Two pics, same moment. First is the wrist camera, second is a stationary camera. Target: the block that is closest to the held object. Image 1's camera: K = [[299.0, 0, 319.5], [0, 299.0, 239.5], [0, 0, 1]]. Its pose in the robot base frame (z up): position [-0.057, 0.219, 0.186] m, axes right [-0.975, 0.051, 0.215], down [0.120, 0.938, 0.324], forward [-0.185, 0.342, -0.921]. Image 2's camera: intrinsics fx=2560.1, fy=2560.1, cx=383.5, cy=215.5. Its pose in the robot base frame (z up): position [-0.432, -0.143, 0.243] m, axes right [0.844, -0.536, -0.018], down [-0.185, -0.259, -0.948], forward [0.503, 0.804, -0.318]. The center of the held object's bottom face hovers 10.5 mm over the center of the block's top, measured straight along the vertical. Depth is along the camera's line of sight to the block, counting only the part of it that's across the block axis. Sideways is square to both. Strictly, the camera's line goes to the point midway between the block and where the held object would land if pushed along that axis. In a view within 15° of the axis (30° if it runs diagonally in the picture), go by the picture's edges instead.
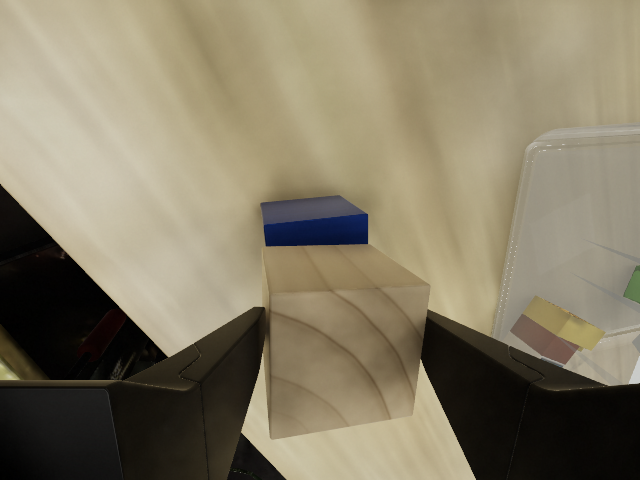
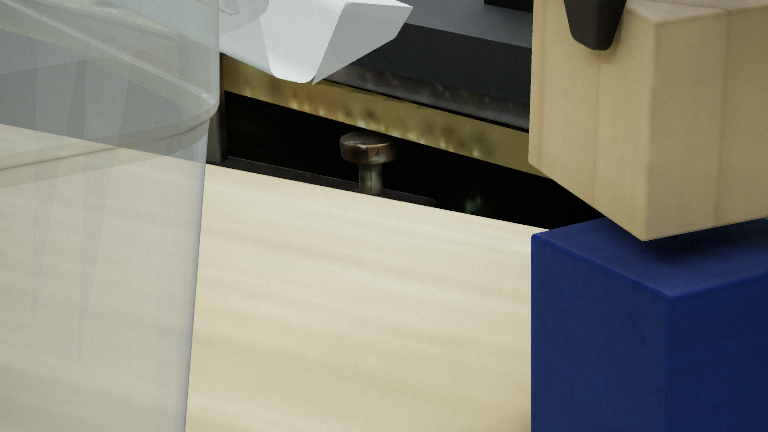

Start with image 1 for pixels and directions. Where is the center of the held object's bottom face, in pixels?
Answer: (316, 296)
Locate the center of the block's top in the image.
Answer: (320, 268)
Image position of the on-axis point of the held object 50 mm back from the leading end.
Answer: (350, 362)
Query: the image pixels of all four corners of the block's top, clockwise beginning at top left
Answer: (262, 224), (369, 213), (368, 304), (274, 320)
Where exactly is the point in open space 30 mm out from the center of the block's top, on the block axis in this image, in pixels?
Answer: (336, 298)
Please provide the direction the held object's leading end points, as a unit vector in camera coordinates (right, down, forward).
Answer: [-0.23, -0.25, 0.94]
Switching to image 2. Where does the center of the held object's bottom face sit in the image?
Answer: (679, 183)
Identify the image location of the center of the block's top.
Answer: (687, 241)
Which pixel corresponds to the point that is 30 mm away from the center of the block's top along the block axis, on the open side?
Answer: (690, 114)
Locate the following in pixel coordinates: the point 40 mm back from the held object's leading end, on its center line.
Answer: (688, 17)
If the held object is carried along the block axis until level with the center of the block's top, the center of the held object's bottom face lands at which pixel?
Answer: (678, 227)
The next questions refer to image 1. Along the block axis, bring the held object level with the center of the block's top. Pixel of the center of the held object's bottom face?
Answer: (312, 286)
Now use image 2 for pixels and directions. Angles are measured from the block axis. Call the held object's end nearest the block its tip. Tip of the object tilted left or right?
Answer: Left
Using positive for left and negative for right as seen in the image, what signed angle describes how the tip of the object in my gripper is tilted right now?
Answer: 2.0°
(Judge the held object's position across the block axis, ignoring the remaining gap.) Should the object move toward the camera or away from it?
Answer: toward
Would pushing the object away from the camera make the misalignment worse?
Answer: Yes
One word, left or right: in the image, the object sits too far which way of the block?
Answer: left
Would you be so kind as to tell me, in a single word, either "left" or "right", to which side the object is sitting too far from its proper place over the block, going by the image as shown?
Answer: left
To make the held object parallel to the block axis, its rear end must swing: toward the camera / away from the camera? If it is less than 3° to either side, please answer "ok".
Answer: Away
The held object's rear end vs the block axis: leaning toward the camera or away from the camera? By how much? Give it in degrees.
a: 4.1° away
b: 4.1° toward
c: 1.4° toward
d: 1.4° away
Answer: b
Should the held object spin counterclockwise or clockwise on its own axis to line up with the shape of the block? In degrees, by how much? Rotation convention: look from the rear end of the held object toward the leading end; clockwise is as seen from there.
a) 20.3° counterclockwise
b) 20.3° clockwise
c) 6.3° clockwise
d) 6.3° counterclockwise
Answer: d
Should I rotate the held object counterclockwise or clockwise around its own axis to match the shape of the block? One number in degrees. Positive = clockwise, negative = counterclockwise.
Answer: -6.3
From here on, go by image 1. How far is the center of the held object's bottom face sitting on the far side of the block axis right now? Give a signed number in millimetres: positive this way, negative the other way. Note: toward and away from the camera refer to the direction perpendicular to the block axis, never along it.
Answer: 7.3
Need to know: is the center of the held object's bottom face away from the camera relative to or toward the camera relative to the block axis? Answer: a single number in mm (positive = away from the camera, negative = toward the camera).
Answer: 7.3
